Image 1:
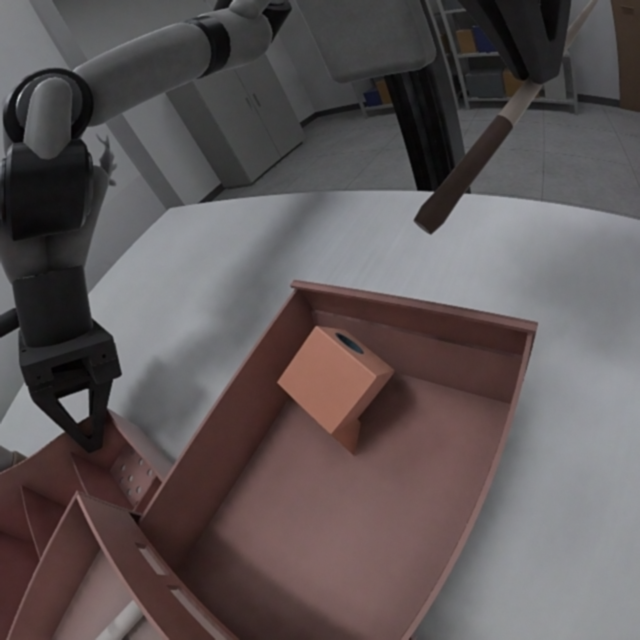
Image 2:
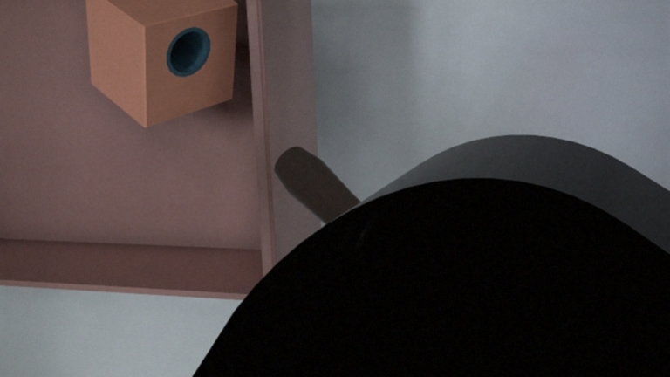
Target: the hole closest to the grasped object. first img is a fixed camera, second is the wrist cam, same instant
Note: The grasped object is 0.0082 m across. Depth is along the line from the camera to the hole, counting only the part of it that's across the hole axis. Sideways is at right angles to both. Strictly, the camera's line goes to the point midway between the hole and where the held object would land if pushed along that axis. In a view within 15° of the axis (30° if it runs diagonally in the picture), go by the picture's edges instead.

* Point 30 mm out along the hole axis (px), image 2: [279, 116]
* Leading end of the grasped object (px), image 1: [422, 227]
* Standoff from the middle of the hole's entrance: 42.1 mm
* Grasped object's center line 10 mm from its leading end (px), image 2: [324, 195]
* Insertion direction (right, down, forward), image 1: [-0.55, 0.81, 0.20]
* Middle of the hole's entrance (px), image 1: [349, 343]
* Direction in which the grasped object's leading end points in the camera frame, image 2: [-0.64, -0.59, 0.50]
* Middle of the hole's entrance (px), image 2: [188, 52]
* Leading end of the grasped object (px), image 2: [289, 161]
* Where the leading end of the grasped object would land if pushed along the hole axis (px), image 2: [156, 63]
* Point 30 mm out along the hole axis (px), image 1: [403, 266]
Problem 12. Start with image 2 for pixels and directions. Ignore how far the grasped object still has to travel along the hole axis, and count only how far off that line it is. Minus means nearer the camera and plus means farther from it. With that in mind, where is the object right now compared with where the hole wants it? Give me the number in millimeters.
-5.6 mm
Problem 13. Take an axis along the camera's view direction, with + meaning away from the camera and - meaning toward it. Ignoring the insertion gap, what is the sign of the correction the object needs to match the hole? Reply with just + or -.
+
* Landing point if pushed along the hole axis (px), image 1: [341, 343]
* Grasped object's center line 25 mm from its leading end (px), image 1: [470, 166]
